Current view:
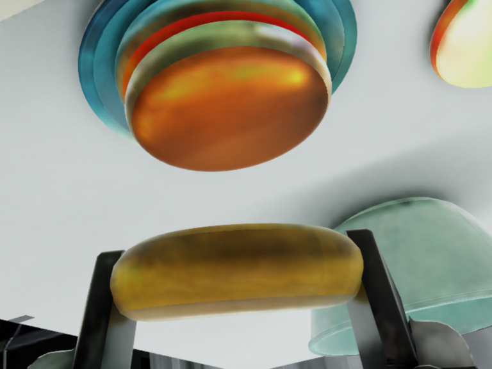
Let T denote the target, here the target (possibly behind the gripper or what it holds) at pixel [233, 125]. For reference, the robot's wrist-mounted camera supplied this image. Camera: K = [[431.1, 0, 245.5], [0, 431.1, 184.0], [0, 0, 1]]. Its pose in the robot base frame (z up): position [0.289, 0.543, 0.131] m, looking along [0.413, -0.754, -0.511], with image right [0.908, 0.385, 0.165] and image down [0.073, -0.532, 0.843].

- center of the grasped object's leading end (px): (236, 241)
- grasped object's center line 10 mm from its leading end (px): (238, 278)
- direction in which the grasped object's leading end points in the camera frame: [-0.08, -0.95, 0.30]
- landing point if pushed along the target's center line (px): (215, 120)
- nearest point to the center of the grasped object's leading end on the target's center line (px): (256, 243)
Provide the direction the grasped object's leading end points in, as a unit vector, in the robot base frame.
[-0.01, 0.25, -0.97]
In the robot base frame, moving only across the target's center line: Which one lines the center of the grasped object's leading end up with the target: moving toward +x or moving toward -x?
+x
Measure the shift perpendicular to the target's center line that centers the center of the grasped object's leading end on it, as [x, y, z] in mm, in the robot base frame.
[6.7, -1.1, 0.0]
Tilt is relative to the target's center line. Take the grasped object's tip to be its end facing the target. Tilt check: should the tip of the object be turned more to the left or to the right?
left
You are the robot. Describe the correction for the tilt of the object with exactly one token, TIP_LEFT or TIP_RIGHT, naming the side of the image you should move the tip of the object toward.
TIP_LEFT
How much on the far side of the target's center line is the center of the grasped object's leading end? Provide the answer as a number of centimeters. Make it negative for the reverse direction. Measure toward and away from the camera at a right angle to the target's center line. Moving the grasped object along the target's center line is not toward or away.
-0.41
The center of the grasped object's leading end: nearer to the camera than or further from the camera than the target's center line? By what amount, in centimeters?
0.41 cm nearer
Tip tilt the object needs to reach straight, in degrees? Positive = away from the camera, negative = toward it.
+13°
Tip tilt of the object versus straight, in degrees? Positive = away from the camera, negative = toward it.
-13°
